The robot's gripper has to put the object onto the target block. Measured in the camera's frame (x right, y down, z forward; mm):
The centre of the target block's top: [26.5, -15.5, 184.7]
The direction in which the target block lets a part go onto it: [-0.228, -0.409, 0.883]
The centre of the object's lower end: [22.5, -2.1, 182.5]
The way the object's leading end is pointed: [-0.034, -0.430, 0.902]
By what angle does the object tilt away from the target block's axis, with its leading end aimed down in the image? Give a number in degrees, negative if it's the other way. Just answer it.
-1
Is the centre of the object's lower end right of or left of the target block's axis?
left
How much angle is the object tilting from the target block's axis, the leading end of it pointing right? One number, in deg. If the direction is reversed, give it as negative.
11
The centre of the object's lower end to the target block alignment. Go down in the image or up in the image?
up
